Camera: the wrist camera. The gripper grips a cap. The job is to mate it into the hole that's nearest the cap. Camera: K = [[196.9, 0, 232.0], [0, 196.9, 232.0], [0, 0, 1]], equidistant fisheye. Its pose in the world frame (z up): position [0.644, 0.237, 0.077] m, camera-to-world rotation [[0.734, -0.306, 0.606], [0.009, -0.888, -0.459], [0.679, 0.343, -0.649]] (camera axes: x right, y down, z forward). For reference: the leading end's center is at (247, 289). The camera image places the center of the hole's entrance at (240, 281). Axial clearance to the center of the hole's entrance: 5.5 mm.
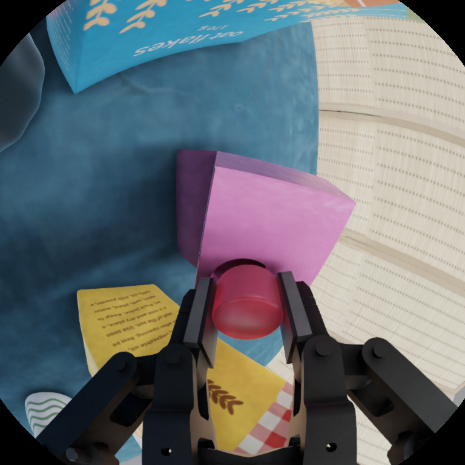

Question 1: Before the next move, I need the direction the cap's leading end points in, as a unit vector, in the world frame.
[0.72, -0.05, -0.69]
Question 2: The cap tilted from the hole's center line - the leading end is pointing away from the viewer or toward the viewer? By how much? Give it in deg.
Away, 9.2 degrees
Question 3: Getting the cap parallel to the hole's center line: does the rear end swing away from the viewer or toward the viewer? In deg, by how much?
Away, 9.2 degrees
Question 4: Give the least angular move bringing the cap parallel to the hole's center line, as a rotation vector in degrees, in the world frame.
[6, 6, 6]
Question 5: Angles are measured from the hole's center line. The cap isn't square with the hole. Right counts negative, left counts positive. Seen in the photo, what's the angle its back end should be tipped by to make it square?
-4.8°
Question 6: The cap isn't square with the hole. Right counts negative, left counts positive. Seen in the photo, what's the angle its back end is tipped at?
4.8°
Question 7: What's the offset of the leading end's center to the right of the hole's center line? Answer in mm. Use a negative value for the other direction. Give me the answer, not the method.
2.8
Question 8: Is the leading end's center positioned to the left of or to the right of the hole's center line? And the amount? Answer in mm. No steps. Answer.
Right, 2.8 mm
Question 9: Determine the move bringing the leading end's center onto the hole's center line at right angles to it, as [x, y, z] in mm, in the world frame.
[-2.2, -0.1, -1.8]
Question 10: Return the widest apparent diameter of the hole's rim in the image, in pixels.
61 px
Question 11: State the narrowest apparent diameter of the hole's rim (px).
41 px
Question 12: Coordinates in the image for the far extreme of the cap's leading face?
(249, 309)
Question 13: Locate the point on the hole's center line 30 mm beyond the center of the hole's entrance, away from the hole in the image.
(246, 334)
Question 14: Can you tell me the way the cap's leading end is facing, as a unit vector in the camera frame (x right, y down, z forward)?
[0.06, -0.41, 0.91]
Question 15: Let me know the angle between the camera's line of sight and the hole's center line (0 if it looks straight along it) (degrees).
47.5 degrees
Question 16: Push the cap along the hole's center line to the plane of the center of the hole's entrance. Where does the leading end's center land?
(246, 281)
